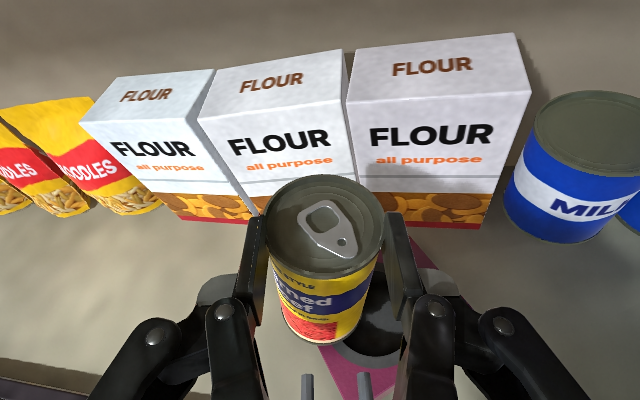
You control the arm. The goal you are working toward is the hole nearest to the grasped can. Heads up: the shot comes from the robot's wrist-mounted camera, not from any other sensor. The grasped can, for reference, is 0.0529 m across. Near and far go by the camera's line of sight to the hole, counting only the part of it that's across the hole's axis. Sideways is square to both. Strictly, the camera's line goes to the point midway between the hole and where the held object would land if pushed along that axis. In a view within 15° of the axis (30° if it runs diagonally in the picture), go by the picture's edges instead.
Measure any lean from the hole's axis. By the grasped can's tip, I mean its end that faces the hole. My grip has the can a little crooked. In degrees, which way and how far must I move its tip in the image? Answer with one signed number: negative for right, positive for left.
-13°

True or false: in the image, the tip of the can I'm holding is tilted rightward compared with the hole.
False

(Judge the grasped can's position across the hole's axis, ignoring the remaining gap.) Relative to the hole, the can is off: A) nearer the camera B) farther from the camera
B

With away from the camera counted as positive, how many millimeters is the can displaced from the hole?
16.7 mm

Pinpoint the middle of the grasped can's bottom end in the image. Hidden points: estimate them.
[322, 302]

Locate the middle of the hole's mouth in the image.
[372, 310]

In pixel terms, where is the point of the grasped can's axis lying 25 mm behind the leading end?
[322, 286]

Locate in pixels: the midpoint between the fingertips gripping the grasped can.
[324, 224]

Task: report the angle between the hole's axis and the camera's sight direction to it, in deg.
16

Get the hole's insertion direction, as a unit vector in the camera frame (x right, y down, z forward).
[0.21, 0.57, 0.80]

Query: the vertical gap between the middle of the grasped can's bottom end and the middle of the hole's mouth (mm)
7.7

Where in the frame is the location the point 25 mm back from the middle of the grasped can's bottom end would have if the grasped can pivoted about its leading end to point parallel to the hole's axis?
[313, 289]

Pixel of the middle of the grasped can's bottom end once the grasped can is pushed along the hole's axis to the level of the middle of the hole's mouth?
[324, 305]

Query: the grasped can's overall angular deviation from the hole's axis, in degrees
13
